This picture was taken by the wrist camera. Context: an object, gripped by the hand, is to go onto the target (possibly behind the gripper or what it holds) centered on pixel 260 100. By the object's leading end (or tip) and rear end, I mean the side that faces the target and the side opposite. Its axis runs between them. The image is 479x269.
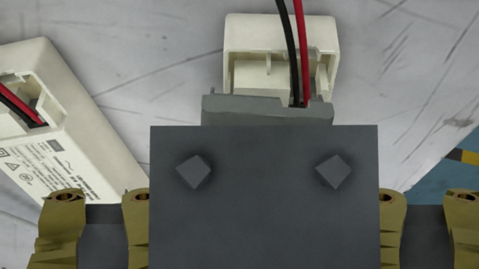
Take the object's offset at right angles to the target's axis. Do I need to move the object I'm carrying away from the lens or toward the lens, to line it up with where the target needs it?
I need to move it away from the lens.
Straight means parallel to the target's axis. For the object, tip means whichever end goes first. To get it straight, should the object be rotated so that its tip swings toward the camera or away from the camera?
Toward the camera
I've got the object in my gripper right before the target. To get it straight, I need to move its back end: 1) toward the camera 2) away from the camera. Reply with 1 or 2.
2
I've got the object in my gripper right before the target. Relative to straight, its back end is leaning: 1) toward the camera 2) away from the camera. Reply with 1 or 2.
1
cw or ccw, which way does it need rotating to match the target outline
ccw
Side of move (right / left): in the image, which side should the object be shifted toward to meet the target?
Left
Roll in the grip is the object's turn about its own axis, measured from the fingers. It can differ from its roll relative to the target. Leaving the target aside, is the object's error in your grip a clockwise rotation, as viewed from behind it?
Yes
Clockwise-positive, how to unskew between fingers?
-5°
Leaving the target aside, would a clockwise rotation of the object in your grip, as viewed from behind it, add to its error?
Yes
